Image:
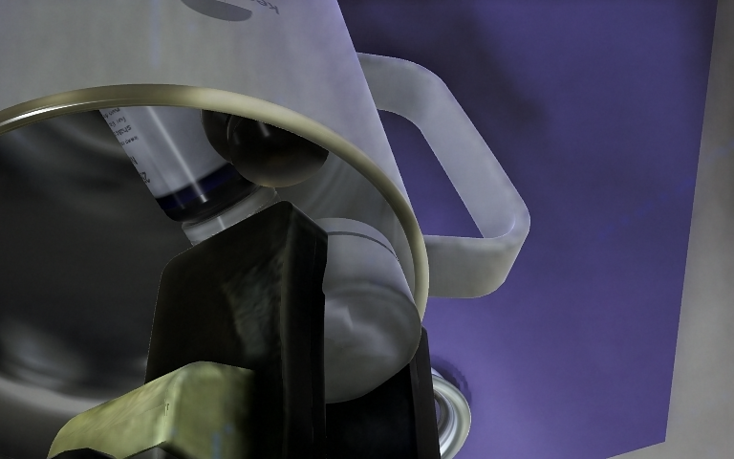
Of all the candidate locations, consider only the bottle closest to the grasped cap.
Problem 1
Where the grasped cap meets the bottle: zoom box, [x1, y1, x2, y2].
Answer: [120, 20, 490, 390]
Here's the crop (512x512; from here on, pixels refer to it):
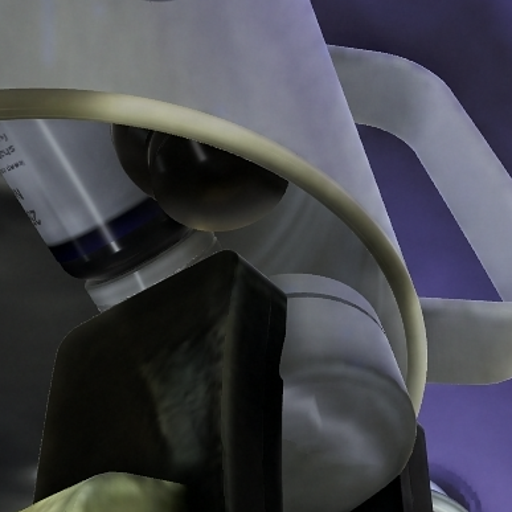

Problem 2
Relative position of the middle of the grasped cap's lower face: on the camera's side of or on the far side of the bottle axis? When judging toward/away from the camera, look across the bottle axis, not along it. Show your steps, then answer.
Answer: Leading end at (277, 358), bottle at (221, 177)
Gap along the axis ≈ 28.4 mm
Pushed straight on, it lands at (239, 185)
Its miss has a component of 11.9 px away from the camera
Scale that way ≈ 6.94 px/mm
Offset = 11.9 / 6.94 = 1.7 mm
Answer: far side

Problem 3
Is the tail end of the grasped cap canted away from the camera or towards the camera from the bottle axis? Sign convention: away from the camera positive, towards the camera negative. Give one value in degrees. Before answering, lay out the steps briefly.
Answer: Leading end at (277, 358)
10 mm back along its center line: (299, 429)
If it were straight, that would be at (293, 434)
The difference has a component of 3.8 px towards the camera
At about 7.06 px/mm, that's 3.8 / 7.06 = 0.5 mm
Its tail end leans asin(0.5 / 10) = 3° that way, so its leading end points away from the camera
Answer: -3

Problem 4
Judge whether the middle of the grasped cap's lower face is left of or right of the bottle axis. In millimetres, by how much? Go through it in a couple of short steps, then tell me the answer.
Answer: Leading end at (277, 358), bottle at (221, 177)
Gap along the axis ≈ 28.4 mm
Pushed straight on, it lands at (239, 185)
Its miss has a component of 15.9 px right
Scale that way ≈ 8.68 px/mm
Offset = 15.9 / 8.68 = 1.8 mm
Answer: 1.8 mm right

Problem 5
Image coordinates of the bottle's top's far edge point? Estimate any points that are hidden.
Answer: (233, 230)

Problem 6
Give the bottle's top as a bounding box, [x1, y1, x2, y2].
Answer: [151, 118, 290, 232]

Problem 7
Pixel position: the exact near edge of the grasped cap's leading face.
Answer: (260, 275)

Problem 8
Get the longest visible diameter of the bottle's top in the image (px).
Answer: 139

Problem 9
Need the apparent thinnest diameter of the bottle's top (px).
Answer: 112

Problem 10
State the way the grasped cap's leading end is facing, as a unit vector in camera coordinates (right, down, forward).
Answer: [-0.25, -0.61, 0.75]
